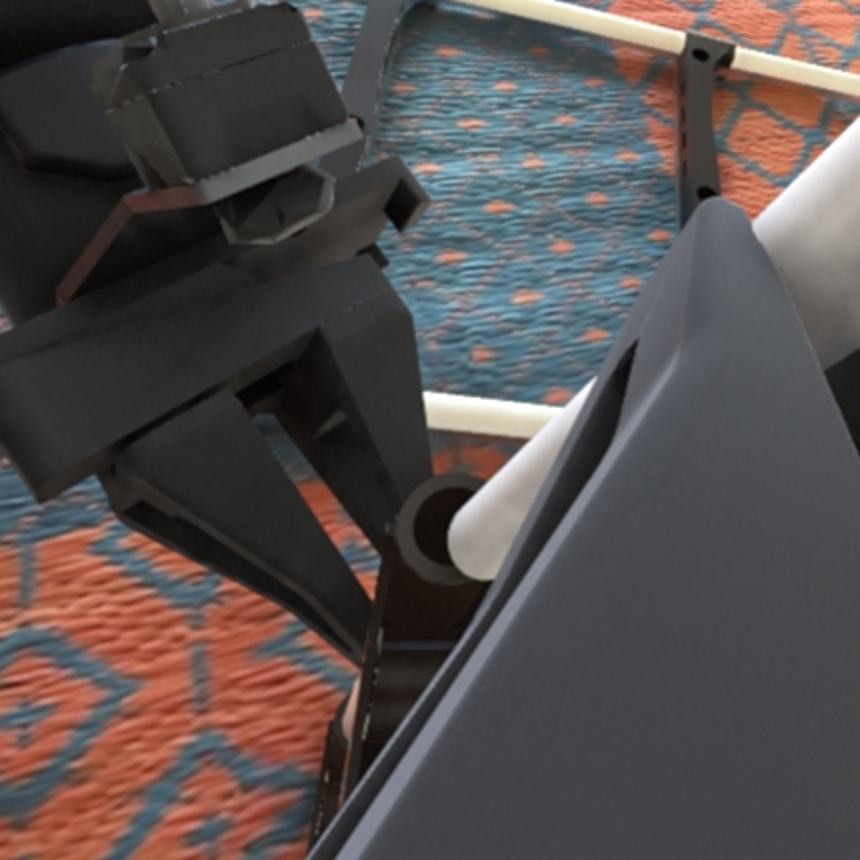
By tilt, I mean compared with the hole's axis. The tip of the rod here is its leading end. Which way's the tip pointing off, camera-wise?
Away from the camera.
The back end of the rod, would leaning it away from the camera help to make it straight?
Yes
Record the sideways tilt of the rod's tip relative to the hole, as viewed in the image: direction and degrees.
Left, 7°
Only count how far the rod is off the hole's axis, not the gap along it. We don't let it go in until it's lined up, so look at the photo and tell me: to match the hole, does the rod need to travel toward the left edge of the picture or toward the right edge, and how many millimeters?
Toward the left edge, 6.2 mm
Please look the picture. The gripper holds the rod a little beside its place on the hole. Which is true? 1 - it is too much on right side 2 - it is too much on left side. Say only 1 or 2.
1
